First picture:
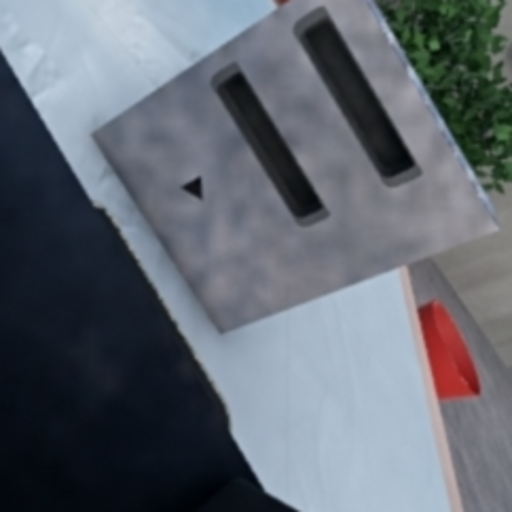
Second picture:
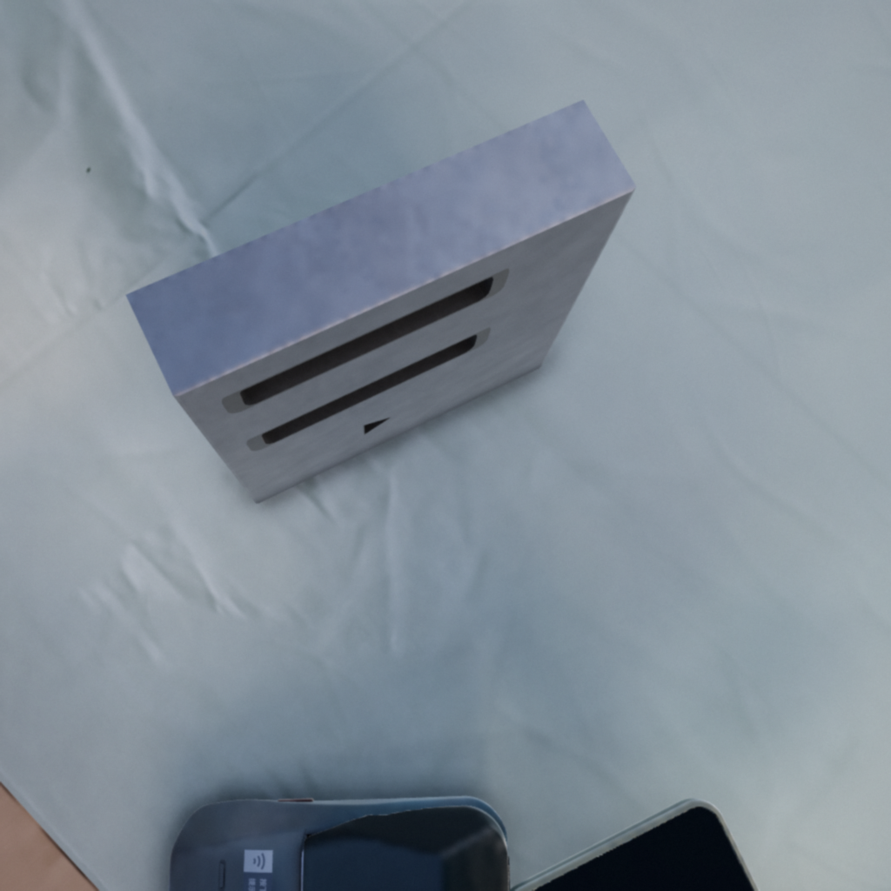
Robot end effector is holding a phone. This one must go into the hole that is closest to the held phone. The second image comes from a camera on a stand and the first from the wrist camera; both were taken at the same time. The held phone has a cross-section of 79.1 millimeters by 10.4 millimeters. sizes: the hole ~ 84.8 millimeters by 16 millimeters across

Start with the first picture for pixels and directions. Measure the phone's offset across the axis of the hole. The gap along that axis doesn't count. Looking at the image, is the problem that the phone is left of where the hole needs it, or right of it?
It's left of it.
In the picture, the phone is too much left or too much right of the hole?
Too much left
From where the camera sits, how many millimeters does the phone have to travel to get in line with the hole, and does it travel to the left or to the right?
2 mm, to the right
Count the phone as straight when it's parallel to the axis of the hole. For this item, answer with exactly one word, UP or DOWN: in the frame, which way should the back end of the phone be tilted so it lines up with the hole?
DOWN
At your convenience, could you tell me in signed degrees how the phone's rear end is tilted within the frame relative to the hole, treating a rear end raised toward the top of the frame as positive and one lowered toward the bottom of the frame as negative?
+4°
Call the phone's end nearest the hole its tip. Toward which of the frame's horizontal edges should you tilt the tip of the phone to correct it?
Toward the top edge
